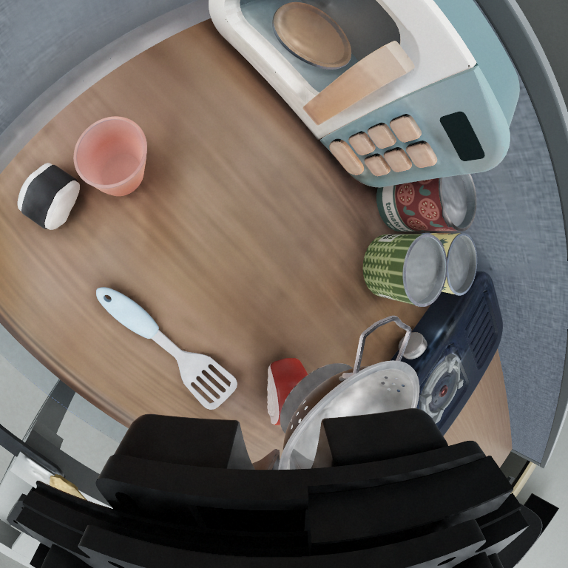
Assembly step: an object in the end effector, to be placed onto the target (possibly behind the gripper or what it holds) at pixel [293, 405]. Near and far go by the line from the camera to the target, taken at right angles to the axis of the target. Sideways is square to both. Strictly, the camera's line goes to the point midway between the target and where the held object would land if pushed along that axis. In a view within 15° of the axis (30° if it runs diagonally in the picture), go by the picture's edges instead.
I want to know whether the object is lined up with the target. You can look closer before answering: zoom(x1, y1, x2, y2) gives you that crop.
zoom(210, 340, 400, 530)
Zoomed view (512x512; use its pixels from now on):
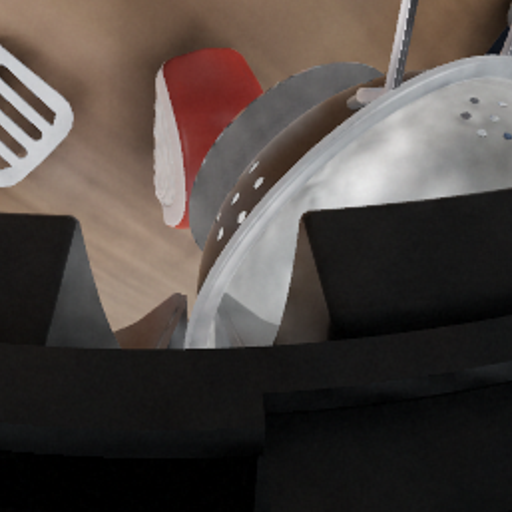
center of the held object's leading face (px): (301, 171)
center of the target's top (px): (223, 175)
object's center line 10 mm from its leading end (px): (325, 194)
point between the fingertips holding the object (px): (199, 308)
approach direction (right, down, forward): [-0.40, -0.14, 0.91]
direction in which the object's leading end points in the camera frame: [-0.45, -0.24, 0.86]
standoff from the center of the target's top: 3.54 cm
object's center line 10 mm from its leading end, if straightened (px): (323, 191)
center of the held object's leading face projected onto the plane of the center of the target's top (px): (236, 109)
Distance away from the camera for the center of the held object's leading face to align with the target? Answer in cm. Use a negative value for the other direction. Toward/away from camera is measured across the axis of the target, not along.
+1.50
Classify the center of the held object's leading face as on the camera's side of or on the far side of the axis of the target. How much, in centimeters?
camera's side, 1.50 cm
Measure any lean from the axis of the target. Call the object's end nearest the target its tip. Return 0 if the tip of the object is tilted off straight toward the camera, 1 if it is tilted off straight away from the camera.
0
